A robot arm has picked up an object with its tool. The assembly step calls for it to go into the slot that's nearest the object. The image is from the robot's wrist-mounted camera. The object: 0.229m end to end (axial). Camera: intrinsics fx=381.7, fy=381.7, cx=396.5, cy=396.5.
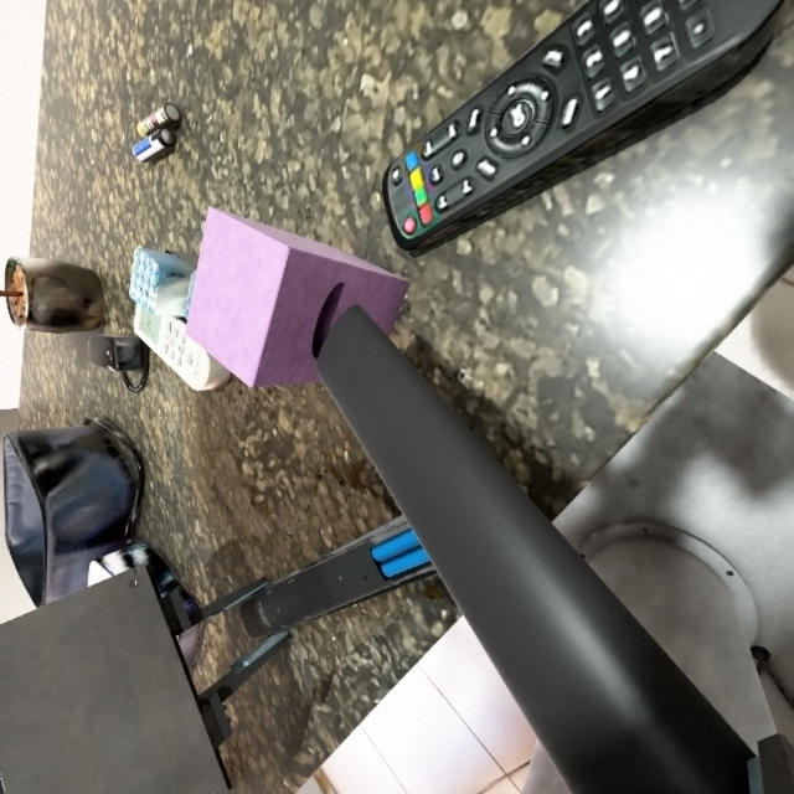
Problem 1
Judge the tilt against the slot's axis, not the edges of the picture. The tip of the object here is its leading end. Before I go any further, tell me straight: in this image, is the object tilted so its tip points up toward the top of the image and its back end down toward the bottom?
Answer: Yes
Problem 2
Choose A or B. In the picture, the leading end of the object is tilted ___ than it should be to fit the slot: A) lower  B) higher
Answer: B
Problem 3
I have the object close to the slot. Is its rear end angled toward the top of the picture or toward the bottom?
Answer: Bottom
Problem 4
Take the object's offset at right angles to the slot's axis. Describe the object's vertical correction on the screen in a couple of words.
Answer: Move it up
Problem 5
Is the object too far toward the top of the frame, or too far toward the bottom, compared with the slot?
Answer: Too far toward the bottom
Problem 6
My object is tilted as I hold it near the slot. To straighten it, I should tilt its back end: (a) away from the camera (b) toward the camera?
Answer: a
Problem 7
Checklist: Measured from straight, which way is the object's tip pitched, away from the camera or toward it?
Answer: The tip is pitched 13° away from the camera.
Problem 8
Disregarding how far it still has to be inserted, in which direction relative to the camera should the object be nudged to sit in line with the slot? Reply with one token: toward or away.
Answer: away
